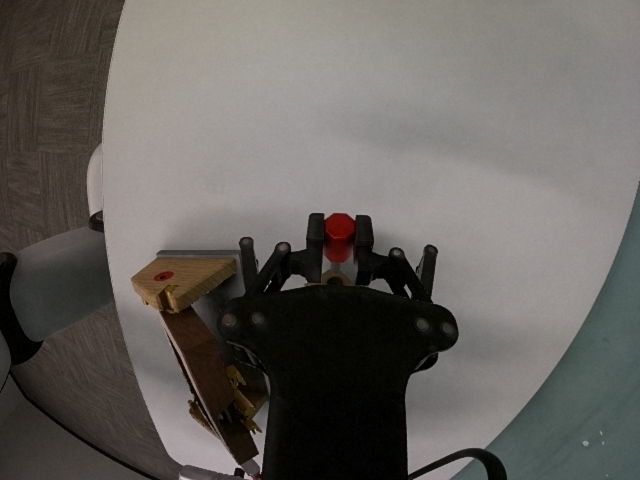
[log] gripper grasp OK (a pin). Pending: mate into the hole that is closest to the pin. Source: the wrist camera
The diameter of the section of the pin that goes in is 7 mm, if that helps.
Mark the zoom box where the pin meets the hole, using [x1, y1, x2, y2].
[280, 240, 380, 340]
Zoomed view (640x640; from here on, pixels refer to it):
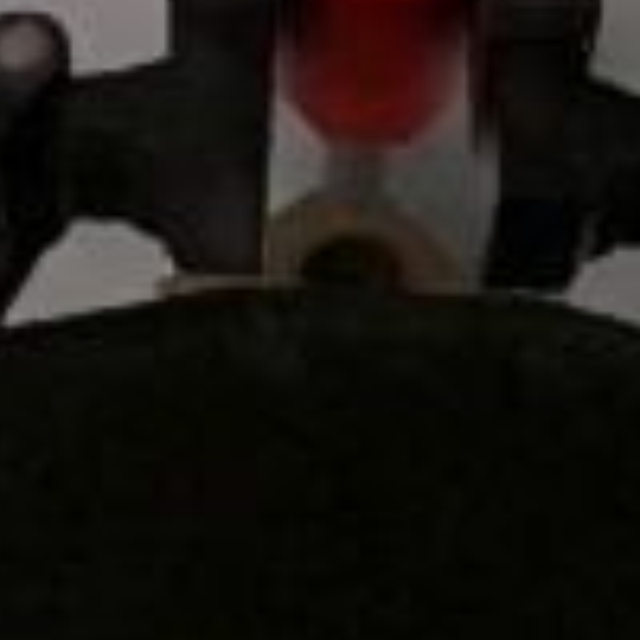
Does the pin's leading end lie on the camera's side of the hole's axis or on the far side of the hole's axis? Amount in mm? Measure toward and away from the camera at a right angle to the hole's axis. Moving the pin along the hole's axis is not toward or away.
camera's side, 4.9 mm
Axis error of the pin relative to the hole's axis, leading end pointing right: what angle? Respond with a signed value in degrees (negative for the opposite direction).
-4
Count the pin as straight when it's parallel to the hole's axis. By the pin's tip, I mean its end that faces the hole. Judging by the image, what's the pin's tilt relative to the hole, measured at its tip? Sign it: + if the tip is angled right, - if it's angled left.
-4°
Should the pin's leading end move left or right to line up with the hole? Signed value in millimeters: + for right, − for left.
-0.7
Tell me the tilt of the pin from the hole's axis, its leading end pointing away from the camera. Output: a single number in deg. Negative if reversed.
+15
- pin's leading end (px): (353, 189)
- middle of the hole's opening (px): (351, 277)
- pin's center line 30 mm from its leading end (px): (368, 54)
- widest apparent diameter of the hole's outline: 106 px
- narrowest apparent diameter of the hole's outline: 86 px
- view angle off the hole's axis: 35°
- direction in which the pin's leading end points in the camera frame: [0.00, 0.49, 0.87]
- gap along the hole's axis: 22.5 mm
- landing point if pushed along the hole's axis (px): (359, 313)
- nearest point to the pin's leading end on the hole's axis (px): (344, 153)
